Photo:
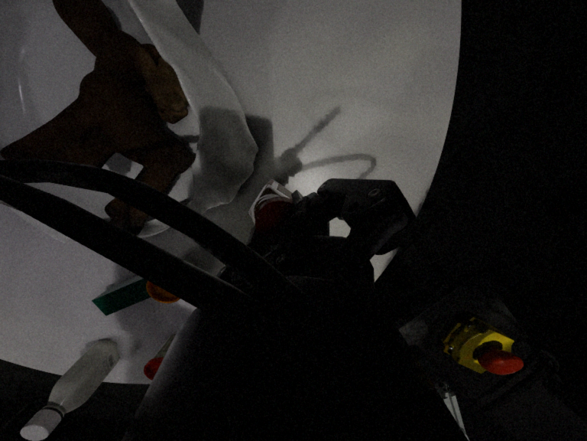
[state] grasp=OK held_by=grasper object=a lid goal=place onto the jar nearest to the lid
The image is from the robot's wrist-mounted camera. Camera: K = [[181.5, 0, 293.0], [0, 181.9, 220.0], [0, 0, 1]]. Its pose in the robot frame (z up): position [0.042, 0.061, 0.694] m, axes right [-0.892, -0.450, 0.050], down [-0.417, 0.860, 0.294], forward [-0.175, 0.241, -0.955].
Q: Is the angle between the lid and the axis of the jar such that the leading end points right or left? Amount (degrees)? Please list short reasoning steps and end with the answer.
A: Leading end at (280, 219)
10 mm back along its center line: (280, 223)
If it were straight, that would be at (279, 222)
The difference has a component of 0.2 px right
At about 1.11 px/mm, that's 0.2 / 1.11 = 0.2 mm
Its rear end leans asin(0.2 / 10) = 1° that way, so its leading end points left
So: Left, 1°

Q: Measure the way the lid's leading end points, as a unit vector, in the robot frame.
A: [0.04, -0.08, -1.00]

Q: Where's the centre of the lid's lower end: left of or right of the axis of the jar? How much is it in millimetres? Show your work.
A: Leading end at (280, 219), jar at (270, 215)
Gap along the axis ≈ 10.7 mm
Pushed straight on, it lands at (280, 216)
Its miss has a component of 9.9 px right
Scale that way ≈ 1.0 px/mm
Offset = 9.9 / 1.0 = 9.9 mm
So: Right, 9.9 mm

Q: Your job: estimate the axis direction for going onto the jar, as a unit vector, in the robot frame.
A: [0.00, 0.00, -1.00]

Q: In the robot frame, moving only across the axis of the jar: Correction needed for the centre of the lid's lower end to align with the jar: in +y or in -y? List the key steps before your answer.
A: Move right ≈ -9.9 mm, along [-0.96, -0.28, 0.00]
Move away from the camera ≈ 1.0 mm, along [-0.28, 0.96, 0.00]
y: -9.9 × -0.28 + 1.0 × 0.96 = 3.7 mm
So: +y

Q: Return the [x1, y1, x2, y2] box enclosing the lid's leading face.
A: [256, 196, 303, 239]

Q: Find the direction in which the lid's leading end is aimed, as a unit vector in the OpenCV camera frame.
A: [-0.05, -0.38, 0.92]

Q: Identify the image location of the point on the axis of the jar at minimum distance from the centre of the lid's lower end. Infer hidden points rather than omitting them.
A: (269, 218)
